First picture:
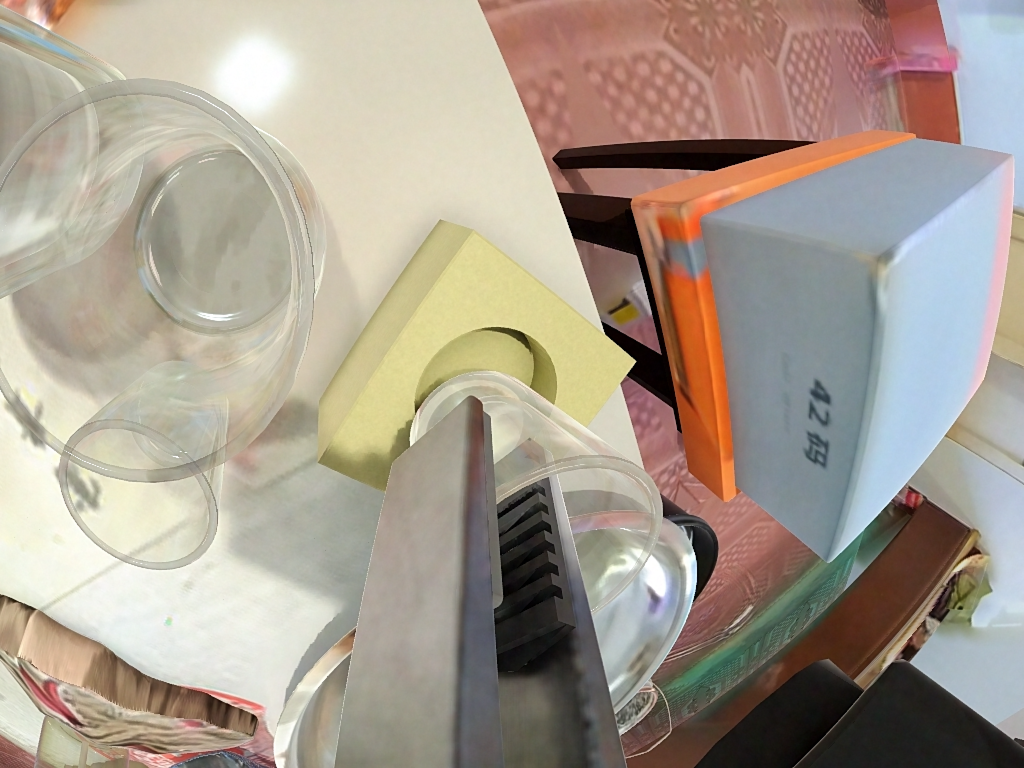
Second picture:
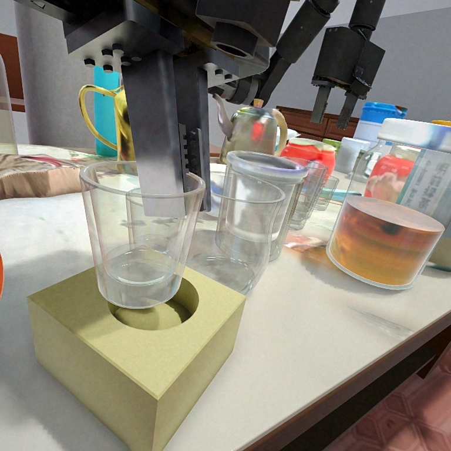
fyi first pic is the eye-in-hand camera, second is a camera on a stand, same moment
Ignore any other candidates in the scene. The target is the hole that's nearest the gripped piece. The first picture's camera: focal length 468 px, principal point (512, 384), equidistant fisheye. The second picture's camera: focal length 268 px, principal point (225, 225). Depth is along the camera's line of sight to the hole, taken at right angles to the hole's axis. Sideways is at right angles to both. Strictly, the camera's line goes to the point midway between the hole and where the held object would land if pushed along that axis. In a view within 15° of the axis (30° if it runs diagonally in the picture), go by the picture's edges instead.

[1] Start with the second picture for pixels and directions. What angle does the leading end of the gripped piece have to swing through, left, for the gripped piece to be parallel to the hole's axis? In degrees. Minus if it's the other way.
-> 0
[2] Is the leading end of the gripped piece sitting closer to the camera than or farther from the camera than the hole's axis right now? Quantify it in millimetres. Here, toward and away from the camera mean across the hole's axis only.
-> Farther, 5.5 mm
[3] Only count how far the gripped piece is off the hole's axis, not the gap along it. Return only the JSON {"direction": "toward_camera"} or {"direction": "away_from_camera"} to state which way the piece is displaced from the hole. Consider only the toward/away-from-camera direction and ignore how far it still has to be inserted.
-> {"direction": "away_from_camera"}
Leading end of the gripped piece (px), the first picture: (475, 431)
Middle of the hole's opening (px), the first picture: (488, 399)
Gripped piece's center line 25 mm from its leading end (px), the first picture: (505, 481)
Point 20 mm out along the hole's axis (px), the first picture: (513, 433)
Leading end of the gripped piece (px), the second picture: (140, 283)
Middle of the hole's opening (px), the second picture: (155, 296)
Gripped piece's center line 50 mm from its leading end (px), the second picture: (146, 185)
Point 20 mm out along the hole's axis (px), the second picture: (158, 261)
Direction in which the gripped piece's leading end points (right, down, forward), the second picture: [-0.17, 0.90, 0.40]
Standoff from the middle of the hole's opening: 3.5 mm
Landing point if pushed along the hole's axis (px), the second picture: (140, 288)
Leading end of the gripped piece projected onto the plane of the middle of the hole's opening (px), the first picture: (472, 425)
